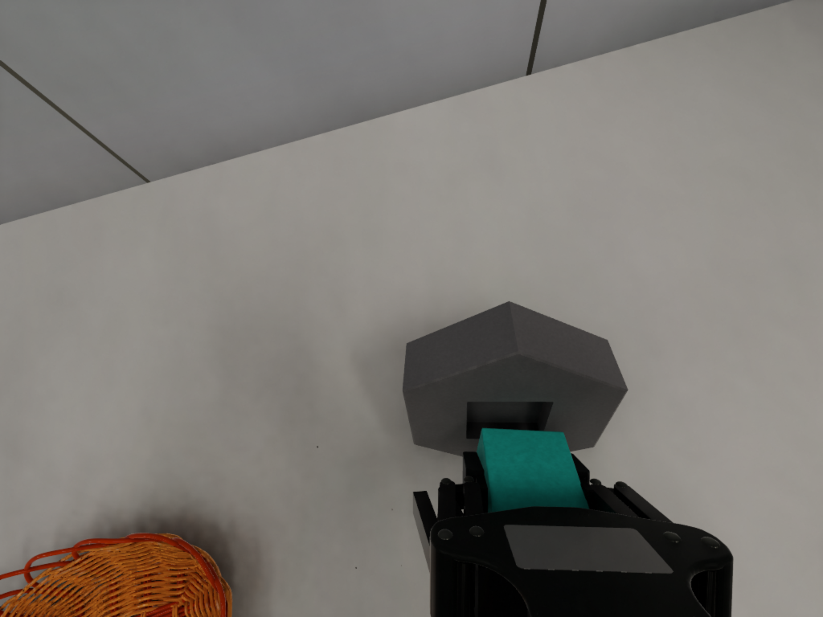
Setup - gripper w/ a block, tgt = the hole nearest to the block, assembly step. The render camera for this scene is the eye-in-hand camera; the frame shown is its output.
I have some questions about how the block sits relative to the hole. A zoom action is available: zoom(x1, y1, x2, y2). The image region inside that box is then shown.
zoom(450, 370, 600, 520)
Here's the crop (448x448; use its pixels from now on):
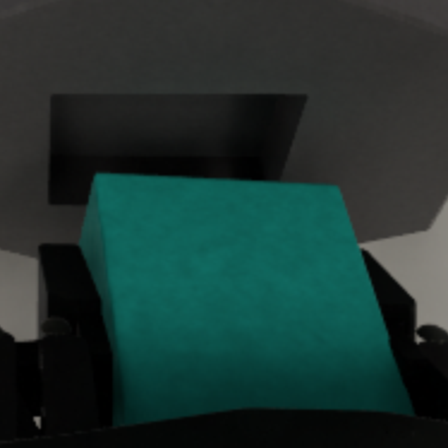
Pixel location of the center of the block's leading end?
[193, 245]
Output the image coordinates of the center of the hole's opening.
[167, 154]
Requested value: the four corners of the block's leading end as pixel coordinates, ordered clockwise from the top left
[93, 170], [339, 182], [281, 311], [64, 300]
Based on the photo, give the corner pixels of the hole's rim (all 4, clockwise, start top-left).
[50, 93], [309, 94], [270, 208], [48, 205]
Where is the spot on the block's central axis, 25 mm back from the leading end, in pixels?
[222, 392]
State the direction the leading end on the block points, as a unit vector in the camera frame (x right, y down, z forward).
[0.04, -0.60, 0.80]
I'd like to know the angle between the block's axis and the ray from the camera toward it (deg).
59°
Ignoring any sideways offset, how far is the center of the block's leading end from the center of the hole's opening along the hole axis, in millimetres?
12.3 mm
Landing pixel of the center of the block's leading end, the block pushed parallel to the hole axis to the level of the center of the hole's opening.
[183, 178]
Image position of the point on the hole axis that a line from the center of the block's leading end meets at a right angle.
[176, 222]
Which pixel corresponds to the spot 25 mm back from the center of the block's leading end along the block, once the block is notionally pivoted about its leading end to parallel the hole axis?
[215, 402]
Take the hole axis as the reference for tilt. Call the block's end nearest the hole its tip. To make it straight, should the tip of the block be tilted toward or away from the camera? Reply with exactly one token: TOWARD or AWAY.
TOWARD
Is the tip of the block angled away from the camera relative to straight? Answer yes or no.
yes
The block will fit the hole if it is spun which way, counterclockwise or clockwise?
counterclockwise
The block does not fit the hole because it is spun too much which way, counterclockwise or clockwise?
clockwise
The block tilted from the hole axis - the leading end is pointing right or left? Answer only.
Left
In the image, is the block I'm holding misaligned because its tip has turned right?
No
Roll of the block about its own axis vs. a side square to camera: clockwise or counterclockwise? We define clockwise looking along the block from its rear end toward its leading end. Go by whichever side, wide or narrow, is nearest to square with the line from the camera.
Clockwise
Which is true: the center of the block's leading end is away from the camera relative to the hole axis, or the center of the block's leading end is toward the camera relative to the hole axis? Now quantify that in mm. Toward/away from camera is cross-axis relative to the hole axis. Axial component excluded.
Away, 9.3 mm
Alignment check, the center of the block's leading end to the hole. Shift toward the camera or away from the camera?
Toward
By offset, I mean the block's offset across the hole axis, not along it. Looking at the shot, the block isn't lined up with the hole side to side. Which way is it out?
Right
